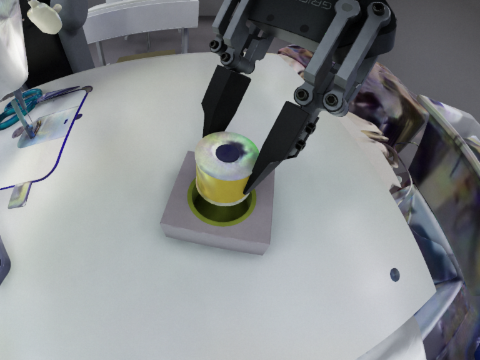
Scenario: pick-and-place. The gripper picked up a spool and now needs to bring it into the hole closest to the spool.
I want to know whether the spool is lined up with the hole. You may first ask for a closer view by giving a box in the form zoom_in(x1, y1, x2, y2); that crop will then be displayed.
zoom_in(160, 130, 280, 250)
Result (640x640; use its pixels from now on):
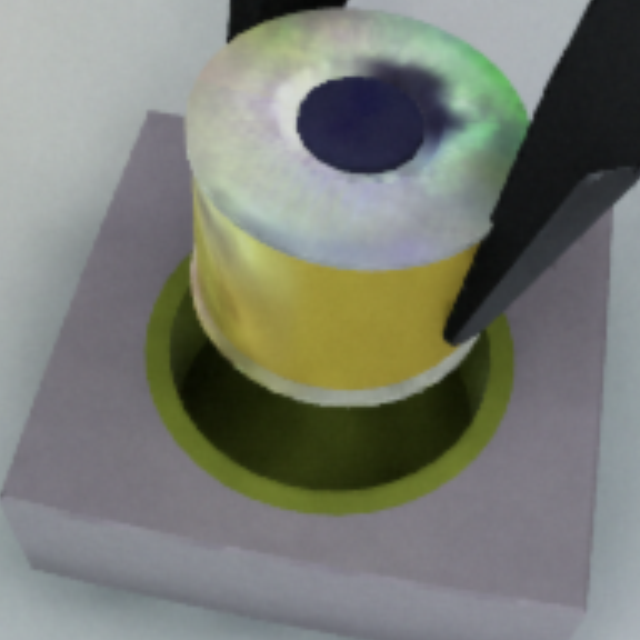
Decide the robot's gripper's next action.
Shift the spool 4.6 mm toward the viewer. Then push it straight in.
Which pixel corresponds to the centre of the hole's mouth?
x=330, y=345
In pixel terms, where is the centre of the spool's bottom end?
x=340, y=278
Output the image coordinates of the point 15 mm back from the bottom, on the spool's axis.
x=350, y=200
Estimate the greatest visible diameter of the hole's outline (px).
321
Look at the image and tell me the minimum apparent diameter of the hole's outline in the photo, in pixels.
270
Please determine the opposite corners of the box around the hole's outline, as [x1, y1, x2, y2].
[169, 220, 490, 490]
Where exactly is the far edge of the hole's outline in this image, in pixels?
x=341, y=220
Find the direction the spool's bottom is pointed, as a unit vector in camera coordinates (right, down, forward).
[-0.14, 0.60, 0.79]
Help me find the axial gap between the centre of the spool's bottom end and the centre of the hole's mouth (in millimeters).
8.5
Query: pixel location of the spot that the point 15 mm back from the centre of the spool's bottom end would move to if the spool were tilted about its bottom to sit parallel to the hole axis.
x=347, y=201
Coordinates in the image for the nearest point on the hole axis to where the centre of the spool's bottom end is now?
x=333, y=308
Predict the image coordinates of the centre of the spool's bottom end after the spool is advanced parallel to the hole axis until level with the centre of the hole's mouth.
x=337, y=316
